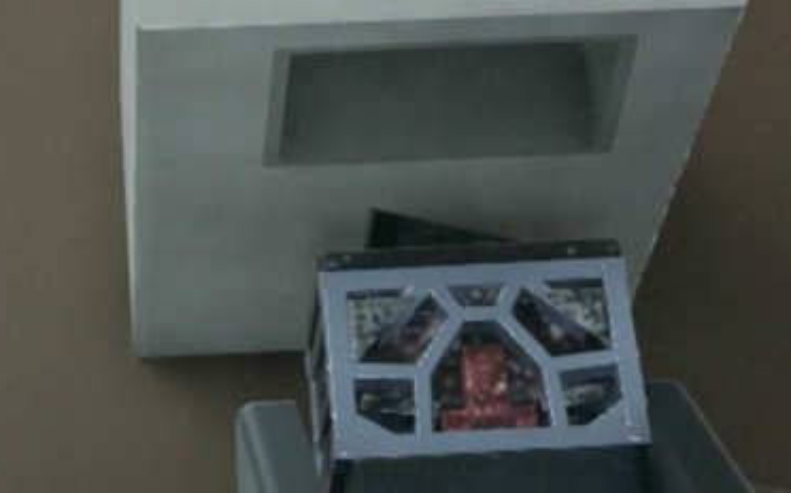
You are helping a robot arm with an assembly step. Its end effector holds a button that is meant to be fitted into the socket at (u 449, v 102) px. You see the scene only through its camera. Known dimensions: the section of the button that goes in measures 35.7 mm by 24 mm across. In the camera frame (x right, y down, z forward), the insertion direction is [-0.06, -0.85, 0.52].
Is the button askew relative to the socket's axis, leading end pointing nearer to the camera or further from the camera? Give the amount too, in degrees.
1 degree further

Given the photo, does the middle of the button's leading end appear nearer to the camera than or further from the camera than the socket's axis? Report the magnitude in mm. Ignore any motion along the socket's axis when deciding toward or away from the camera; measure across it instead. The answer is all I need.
23.1 mm further

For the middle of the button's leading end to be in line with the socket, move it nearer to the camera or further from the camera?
nearer

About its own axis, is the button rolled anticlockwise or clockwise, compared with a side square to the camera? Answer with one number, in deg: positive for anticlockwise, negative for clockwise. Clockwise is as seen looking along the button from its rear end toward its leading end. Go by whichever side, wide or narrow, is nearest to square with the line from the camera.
-10
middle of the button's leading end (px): (460, 284)
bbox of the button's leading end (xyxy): [303, 233, 626, 331]
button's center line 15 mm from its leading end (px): (476, 404)
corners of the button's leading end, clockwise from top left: (315, 248), (626, 233), (595, 317), (303, 331)
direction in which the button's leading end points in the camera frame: [-0.06, -0.84, 0.53]
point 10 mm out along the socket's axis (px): (459, 183)
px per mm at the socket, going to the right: 9.1
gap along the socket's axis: 11.4 mm
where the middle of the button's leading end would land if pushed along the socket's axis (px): (449, 196)
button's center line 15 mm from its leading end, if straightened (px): (475, 405)
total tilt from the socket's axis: 1 degree
